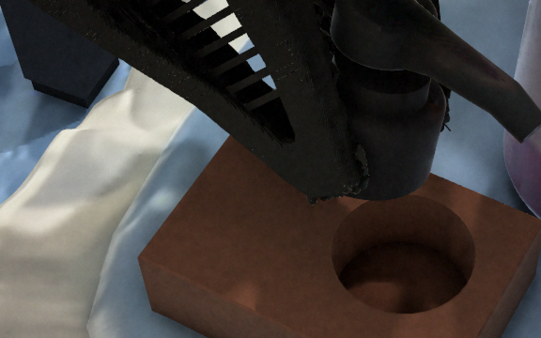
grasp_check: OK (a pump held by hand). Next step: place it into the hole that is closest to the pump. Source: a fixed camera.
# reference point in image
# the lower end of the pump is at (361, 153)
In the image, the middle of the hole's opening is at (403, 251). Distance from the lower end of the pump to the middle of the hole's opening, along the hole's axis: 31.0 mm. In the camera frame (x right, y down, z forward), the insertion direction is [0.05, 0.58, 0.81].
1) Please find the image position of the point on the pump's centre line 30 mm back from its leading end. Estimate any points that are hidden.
(387, 42)

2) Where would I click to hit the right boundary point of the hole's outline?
(475, 252)

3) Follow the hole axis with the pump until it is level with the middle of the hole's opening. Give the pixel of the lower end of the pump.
(363, 232)

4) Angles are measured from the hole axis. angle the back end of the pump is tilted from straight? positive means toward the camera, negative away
-12°

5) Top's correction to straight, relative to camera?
12° toward the camera.

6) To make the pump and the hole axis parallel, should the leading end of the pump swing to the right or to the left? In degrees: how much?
right, 11°

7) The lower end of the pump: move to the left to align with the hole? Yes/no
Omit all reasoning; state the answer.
no

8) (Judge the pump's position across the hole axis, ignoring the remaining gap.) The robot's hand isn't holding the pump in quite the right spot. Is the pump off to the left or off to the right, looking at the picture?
It's off to the left.

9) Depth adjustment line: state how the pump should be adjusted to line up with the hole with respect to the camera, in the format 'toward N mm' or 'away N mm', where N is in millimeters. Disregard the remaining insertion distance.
toward 5.5 mm

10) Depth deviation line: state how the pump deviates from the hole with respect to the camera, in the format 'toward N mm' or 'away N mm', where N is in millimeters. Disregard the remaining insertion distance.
away 5.5 mm
